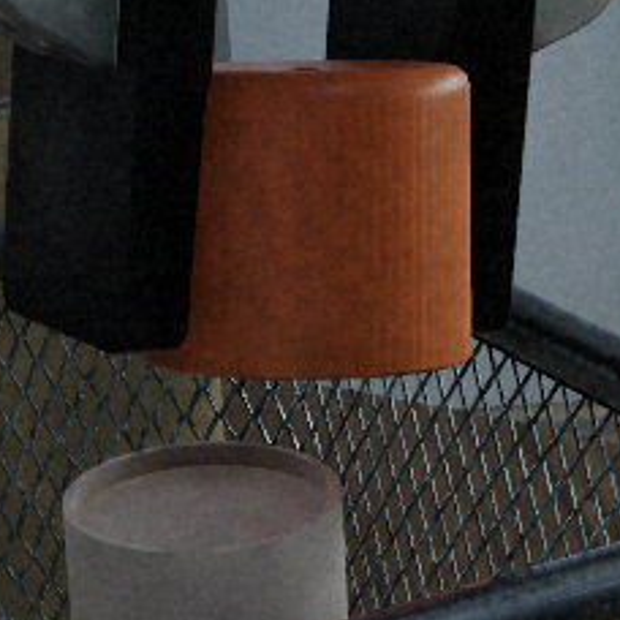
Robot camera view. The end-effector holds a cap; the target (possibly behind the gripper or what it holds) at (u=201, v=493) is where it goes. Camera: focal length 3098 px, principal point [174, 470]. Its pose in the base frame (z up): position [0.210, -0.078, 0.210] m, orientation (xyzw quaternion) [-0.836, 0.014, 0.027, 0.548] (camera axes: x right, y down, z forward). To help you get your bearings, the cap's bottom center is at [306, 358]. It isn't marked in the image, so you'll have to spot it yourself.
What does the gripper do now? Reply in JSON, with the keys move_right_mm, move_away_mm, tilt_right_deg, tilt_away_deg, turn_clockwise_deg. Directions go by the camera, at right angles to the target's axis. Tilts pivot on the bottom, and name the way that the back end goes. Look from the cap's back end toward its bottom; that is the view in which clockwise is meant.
{"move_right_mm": -9.5, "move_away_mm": -2.1, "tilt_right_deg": -3, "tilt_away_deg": -14, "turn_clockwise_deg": 0}
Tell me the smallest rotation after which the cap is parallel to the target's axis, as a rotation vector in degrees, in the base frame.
[14, -3, 0]
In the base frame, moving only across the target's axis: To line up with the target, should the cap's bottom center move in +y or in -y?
-y
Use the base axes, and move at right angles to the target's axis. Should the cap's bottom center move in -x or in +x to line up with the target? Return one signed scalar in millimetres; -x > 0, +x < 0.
10
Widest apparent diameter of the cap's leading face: 328 px
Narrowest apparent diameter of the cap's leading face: 43 px
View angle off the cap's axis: 82°
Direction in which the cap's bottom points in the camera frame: [0.01, 0.99, 0.17]
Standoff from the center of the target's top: 11 mm
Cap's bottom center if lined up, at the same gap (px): [194, 373]
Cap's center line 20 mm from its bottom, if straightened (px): [296, 131]
